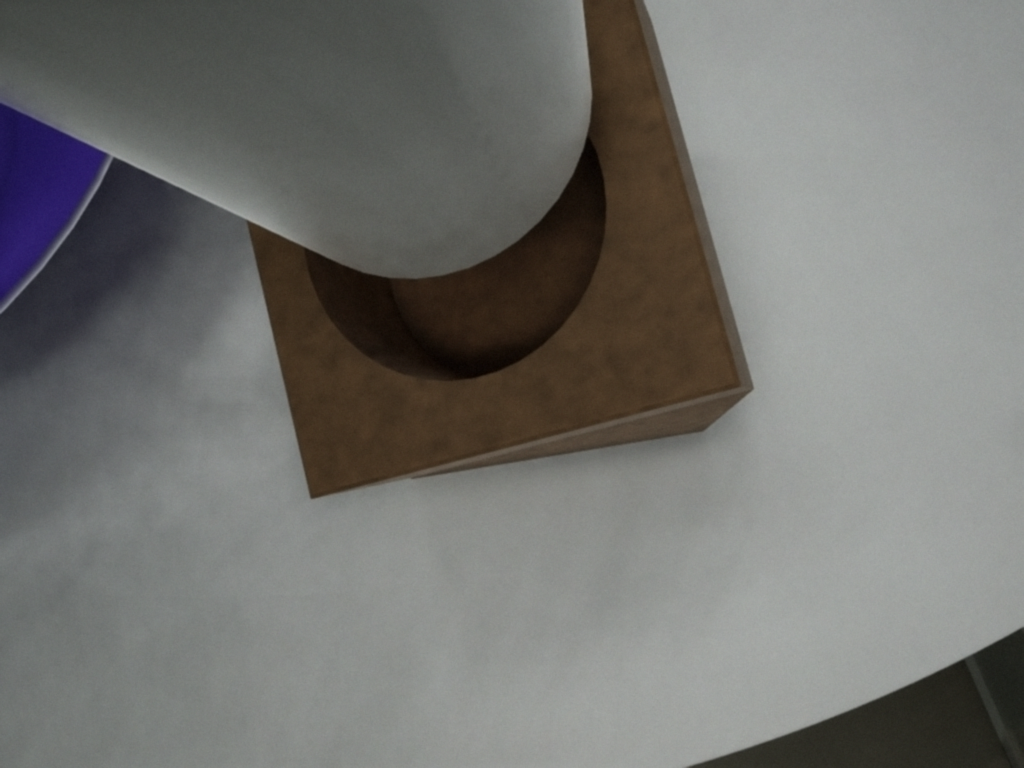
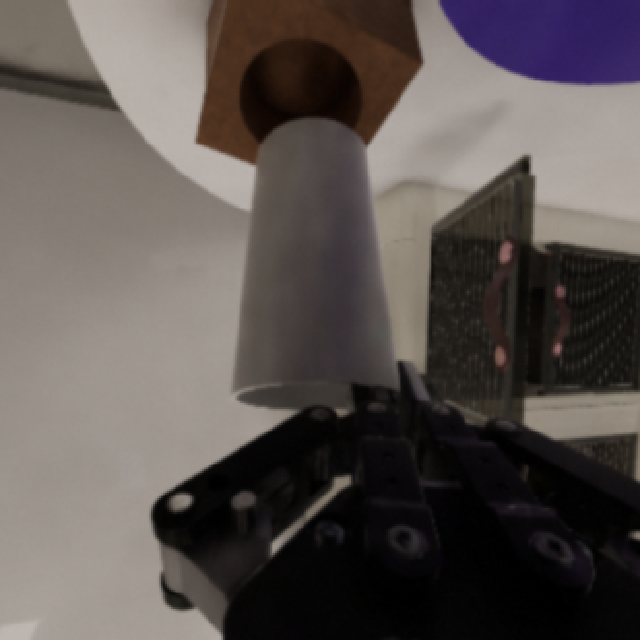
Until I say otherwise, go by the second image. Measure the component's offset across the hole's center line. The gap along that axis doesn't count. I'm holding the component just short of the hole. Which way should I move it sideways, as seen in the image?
Left.
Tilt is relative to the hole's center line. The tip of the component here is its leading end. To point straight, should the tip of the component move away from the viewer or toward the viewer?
away
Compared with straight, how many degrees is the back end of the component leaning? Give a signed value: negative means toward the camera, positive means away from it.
+8.5°
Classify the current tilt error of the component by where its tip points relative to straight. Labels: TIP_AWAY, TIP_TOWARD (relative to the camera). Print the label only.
TIP_TOWARD
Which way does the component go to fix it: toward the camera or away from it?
Toward the camera, 11.4 mm.
